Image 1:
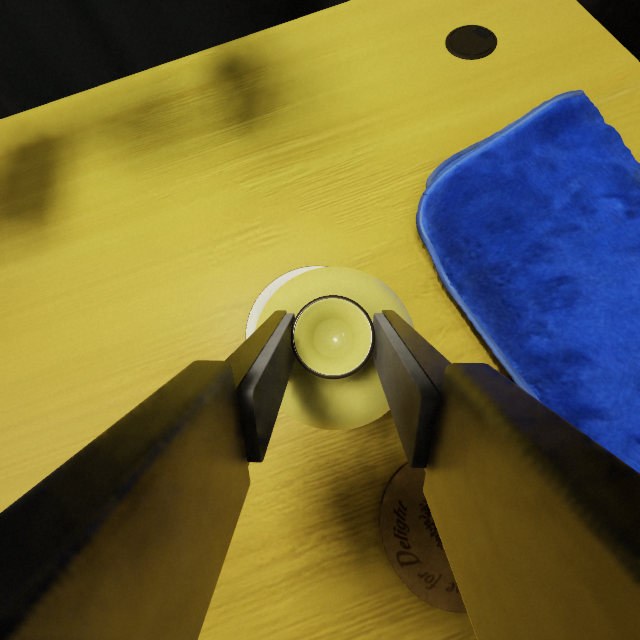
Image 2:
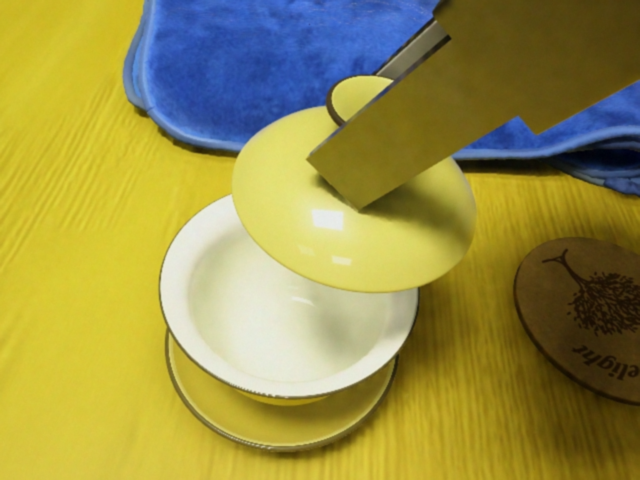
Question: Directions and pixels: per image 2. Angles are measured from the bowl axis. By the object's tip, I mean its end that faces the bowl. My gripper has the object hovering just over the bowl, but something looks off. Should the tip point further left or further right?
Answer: Further right.

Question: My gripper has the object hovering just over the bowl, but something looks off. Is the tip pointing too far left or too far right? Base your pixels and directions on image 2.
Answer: Too far left.

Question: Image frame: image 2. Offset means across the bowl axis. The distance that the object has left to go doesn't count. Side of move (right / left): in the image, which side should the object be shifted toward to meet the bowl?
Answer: Left

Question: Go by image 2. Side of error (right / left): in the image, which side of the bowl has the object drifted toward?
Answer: Right

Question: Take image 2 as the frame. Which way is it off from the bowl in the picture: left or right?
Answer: Right

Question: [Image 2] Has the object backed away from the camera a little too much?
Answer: Yes

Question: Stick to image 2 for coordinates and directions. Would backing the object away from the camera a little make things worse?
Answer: Yes
